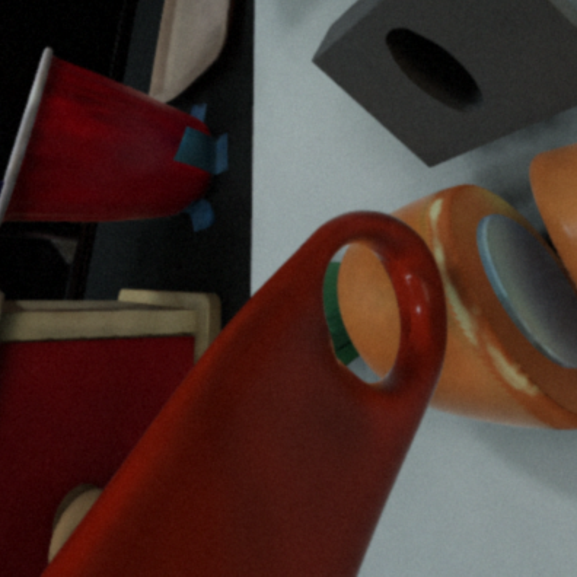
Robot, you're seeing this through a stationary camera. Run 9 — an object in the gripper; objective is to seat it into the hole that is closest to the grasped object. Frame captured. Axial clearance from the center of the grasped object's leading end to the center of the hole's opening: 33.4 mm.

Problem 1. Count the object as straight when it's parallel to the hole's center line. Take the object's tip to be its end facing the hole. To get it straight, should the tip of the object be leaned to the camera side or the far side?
Lean it 7° to the camera side.

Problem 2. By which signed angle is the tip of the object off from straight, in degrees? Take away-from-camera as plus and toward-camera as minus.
+7°

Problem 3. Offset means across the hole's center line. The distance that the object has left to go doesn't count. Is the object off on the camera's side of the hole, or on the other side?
the other side

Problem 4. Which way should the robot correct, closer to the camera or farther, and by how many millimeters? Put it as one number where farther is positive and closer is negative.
-10 mm
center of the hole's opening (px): [433, 71]
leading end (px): [402, 235]
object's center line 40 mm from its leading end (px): [250, 542]
